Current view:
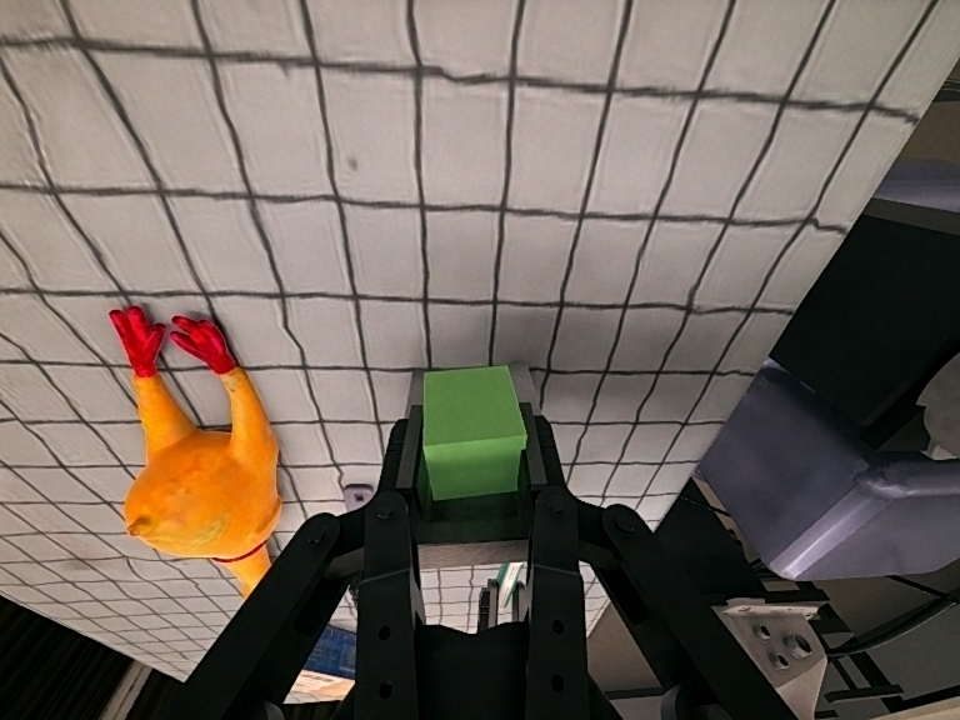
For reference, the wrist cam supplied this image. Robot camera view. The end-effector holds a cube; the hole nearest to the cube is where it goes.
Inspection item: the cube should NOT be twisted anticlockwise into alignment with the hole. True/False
True

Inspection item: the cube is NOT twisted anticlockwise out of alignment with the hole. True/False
False

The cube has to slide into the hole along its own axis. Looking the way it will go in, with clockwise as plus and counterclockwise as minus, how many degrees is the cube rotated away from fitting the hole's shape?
-3°

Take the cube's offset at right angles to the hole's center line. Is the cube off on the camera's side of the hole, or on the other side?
the other side

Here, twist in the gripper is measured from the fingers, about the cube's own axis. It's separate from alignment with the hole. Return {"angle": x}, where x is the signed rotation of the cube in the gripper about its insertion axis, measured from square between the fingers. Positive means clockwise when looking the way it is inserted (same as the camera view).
{"angle": -6}

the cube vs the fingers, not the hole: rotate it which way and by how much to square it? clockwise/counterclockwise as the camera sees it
clockwise, 6°

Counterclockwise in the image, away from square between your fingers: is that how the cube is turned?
Yes

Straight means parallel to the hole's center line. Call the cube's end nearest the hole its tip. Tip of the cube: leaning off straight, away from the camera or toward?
Away

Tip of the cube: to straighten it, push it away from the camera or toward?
Toward

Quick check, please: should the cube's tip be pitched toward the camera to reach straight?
Yes
